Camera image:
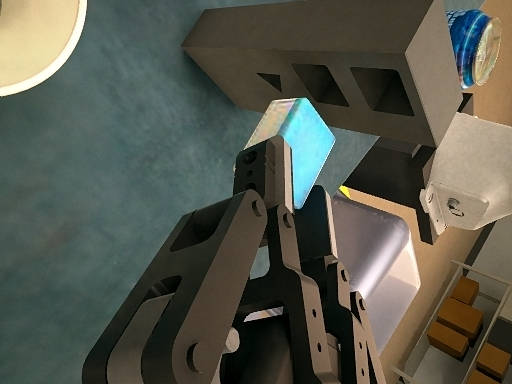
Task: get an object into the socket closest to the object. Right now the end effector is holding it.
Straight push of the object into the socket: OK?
Not yet. Swing the object's rear end 8.1° to the far side, pivoting on its leading end. Roll it 6.8° clockwise, as seen from its rear end. Shift the object 1.7 mm left and 4.2 mm to the far side. Then guide it straight in.
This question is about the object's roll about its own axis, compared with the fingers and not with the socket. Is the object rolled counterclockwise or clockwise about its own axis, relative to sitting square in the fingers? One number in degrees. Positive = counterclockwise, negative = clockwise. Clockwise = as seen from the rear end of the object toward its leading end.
2.6
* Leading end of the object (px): (305, 118)
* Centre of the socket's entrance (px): (320, 85)
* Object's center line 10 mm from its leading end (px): (296, 134)
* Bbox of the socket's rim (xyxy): [289, 62, 350, 107]
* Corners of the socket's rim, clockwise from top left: (289, 62), (326, 65), (350, 107), (315, 102)
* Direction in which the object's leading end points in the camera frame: [0.46, -0.84, 0.28]
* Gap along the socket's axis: 21.4 mm
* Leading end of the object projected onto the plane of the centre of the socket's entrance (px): (325, 83)
